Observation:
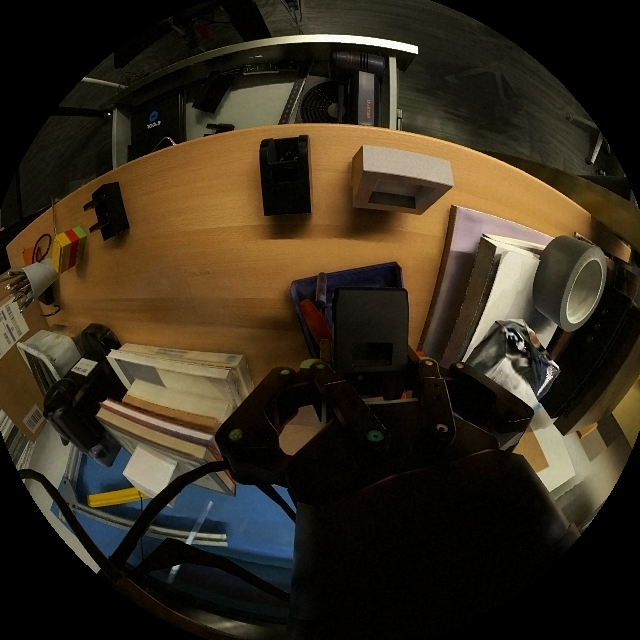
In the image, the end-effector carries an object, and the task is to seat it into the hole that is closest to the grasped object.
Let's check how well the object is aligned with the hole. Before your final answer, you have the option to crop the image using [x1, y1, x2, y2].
[180, 50, 530, 400]
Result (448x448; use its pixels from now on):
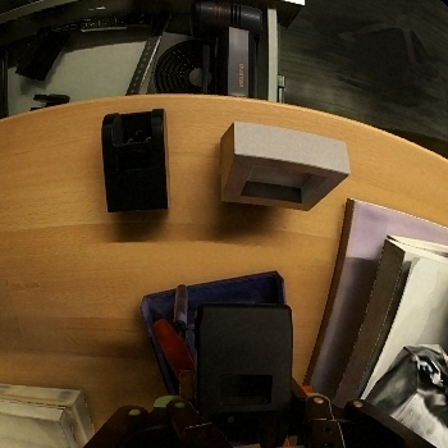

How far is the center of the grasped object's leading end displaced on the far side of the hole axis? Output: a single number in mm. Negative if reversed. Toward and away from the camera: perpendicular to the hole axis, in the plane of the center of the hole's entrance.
-25

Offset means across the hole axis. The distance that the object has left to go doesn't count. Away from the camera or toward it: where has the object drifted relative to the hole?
Toward it

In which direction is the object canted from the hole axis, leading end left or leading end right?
Left

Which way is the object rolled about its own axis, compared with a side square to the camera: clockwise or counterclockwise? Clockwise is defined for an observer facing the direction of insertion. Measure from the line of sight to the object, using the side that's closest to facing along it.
Clockwise

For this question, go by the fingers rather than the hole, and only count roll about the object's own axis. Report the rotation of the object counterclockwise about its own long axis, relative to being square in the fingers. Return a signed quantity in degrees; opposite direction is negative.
+1
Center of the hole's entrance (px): [281, 186]
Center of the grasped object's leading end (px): [238, 306]
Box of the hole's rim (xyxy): [239, 164, 328, 203]
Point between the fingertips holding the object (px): [232, 382]
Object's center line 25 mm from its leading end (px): [238, 354]
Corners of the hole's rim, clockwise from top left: [253, 164], [328, 177], [302, 203], [239, 195]
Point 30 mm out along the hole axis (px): [282, 228]
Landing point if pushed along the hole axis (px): [239, 166]
